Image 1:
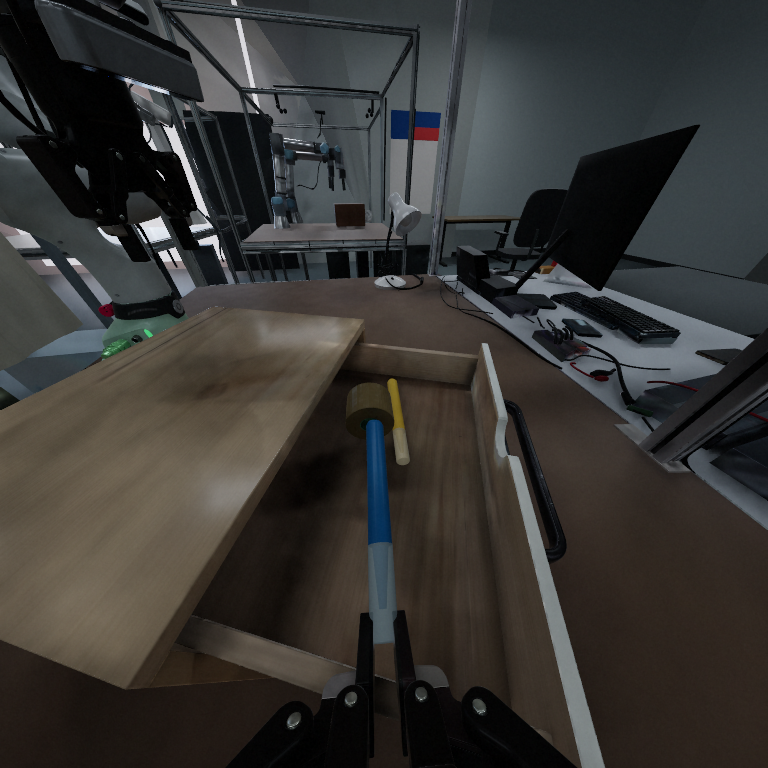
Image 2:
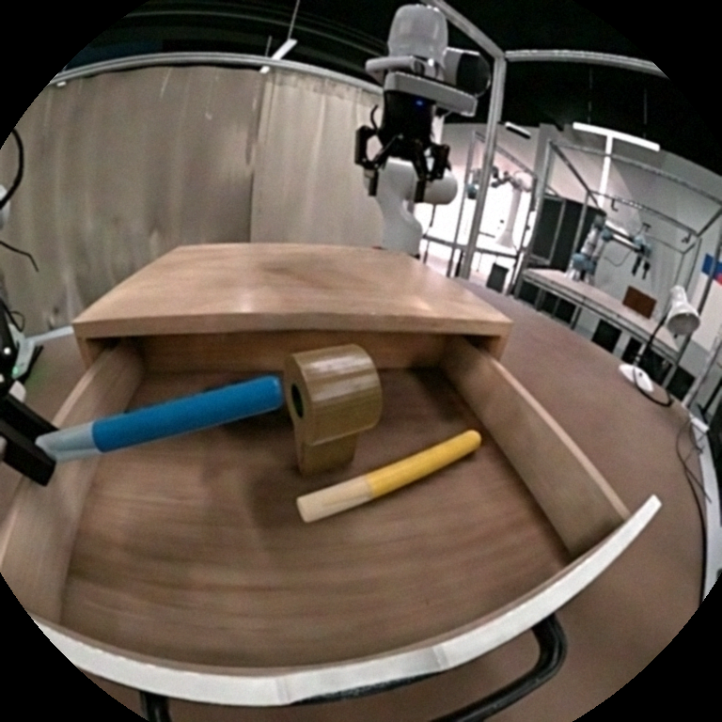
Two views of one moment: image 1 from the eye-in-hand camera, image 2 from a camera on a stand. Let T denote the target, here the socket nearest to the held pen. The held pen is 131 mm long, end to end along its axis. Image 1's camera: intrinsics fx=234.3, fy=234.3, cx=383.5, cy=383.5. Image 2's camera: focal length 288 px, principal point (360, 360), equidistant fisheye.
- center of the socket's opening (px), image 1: (370, 424)
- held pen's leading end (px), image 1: (374, 423)
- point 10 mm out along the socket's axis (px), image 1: (370, 433)
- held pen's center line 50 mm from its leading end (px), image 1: (376, 478)
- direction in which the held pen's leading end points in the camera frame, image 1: [-0.06, -0.69, 0.72]
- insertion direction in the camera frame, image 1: [-0.08, -0.63, 0.77]
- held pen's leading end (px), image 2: (280, 389)
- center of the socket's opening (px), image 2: (297, 400)
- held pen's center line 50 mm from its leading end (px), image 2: (175, 417)
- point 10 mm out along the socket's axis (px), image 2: (277, 405)
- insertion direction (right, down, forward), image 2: [0.86, -0.17, 0.48]
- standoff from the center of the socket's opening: 9.2 mm
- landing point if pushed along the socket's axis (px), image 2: (299, 385)
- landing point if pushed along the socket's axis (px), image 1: (373, 415)
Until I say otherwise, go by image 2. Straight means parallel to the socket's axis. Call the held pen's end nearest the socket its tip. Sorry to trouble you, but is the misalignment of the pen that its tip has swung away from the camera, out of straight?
No
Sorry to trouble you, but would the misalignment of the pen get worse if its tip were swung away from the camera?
No
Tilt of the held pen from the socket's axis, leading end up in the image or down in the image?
up
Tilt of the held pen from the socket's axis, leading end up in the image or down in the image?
up
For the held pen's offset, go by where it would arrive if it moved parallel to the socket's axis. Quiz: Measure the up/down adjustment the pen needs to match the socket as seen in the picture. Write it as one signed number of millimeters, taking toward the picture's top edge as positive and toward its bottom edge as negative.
-6.8 mm
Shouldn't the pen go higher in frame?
No
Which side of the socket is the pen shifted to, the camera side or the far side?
The camera side, 10.8 mm.
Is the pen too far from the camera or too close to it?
Too close to the camera, by 10.8 mm.
